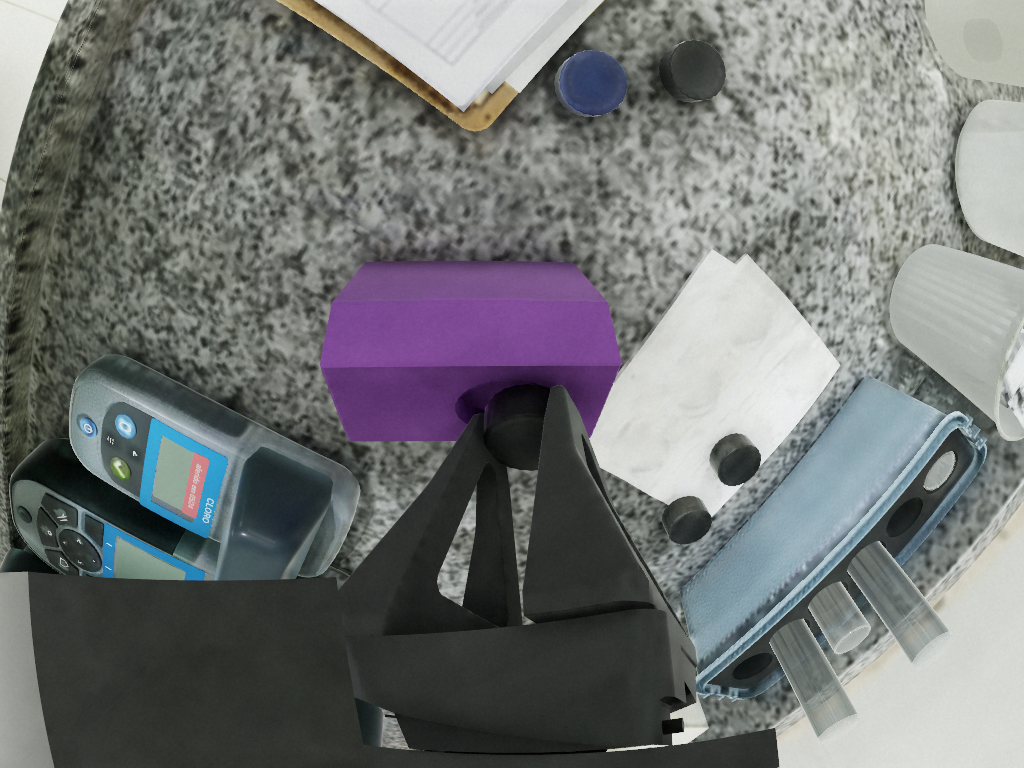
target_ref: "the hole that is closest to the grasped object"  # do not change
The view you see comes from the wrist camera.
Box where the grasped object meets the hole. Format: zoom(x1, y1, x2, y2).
zoom(410, 300, 640, 530)
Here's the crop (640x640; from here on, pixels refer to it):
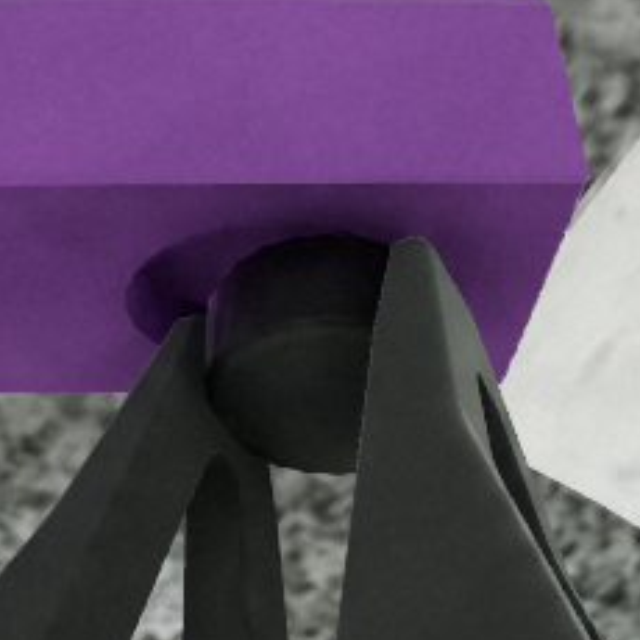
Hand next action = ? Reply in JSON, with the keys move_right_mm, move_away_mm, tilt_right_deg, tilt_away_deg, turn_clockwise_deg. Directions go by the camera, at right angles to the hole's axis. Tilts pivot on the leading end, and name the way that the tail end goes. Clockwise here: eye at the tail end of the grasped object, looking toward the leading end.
{"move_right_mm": -7.1, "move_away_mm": 1.4, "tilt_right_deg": 5, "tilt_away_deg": 12, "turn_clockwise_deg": 0}
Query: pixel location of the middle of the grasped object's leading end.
[332, 315]
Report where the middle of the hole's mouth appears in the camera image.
[266, 298]
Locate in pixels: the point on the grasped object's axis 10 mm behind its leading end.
[331, 384]
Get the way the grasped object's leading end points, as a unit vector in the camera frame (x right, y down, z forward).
[0.04, -0.69, 0.72]
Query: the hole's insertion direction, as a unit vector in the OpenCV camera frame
[-0.06, -0.83, 0.56]
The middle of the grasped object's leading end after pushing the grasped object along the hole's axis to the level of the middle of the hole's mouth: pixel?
[329, 287]
